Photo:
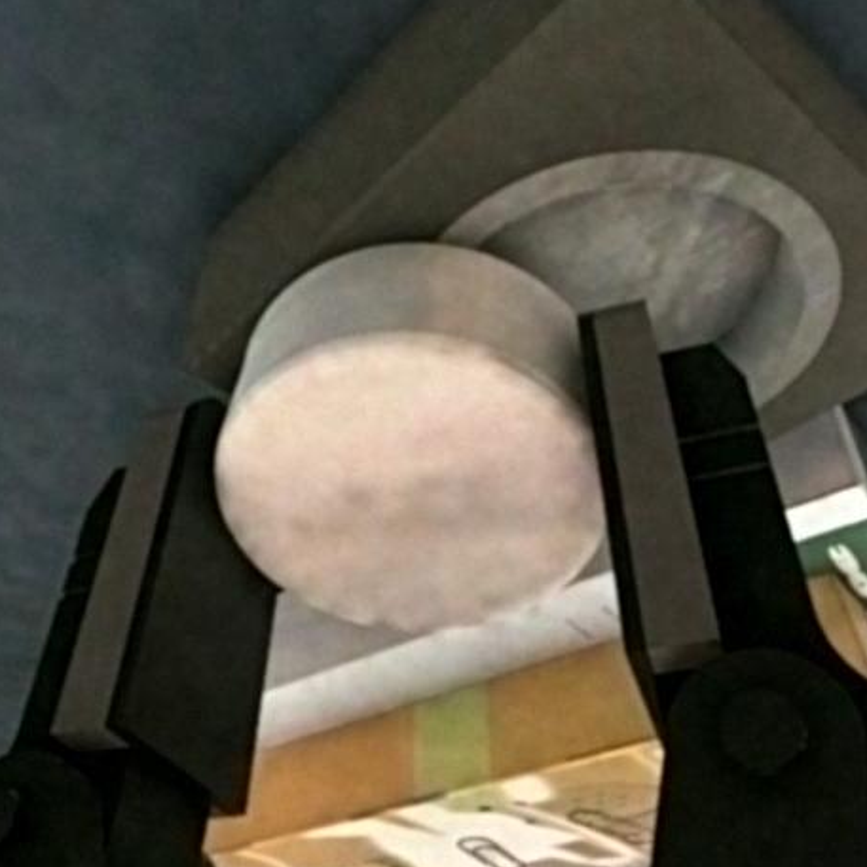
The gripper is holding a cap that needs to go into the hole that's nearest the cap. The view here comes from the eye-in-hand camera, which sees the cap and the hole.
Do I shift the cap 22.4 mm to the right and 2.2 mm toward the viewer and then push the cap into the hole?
Not yet. Swing the cap's rear end 3 degrees to the right and 14 degrees away from the viewer, pivoting on its leading end. Then make that move, and guide it straight in.
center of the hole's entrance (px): (615, 330)
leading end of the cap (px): (423, 401)
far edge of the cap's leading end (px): (444, 529)
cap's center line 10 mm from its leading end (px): (417, 459)
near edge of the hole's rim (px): (618, 184)
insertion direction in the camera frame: [-0.02, -0.76, 0.65]
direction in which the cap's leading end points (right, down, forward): [0.05, -0.60, 0.80]
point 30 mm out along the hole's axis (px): (660, 564)
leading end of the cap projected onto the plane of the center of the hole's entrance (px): (423, 363)
